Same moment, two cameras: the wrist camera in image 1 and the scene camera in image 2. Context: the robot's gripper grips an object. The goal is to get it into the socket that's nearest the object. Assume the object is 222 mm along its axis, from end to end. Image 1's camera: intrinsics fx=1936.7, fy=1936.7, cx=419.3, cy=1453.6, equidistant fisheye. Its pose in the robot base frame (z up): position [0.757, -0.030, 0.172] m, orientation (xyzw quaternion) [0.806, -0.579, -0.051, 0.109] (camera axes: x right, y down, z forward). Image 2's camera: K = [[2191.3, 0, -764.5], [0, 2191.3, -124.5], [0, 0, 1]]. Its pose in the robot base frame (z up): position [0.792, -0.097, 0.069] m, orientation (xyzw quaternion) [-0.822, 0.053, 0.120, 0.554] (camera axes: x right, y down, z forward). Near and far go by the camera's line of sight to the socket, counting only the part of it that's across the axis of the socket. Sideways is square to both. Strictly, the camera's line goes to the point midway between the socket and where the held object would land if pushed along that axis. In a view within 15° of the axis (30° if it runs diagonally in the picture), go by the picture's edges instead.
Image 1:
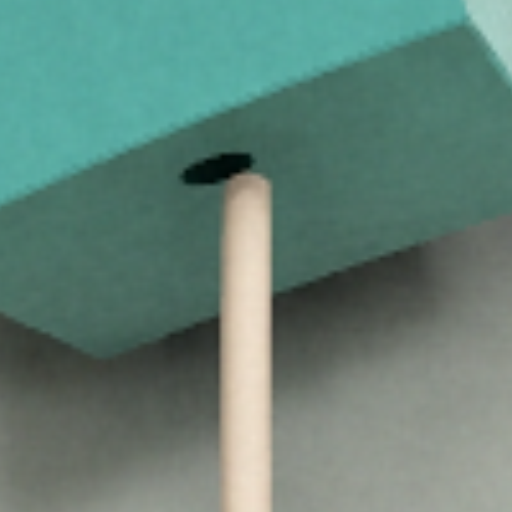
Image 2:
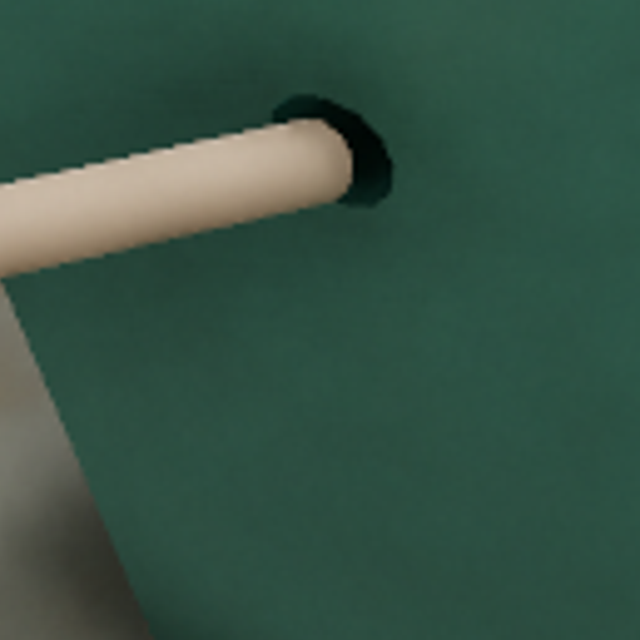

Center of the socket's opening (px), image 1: [217, 169]
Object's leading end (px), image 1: [246, 182]
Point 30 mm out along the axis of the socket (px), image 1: [299, 456]
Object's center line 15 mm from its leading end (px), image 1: [249, 316]
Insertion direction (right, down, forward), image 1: [-0.26, -0.94, -0.24]
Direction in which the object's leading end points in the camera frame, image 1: [-0.05, -1.00, -0.04]
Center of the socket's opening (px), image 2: [330, 150]
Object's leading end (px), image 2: [328, 157]
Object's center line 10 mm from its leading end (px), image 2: [161, 197]
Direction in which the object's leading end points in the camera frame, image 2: [0.95, -0.16, 0.27]
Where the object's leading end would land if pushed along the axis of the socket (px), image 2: [364, 131]
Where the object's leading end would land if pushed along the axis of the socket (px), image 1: [238, 155]
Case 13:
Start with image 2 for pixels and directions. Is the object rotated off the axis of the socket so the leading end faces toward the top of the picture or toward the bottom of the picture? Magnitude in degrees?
Down, 17°
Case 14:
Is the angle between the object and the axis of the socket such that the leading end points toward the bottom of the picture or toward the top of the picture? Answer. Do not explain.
Down
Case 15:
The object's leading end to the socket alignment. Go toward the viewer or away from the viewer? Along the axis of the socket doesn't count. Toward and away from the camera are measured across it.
Away
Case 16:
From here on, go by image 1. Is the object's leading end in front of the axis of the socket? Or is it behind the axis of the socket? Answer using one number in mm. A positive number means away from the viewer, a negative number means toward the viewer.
-2
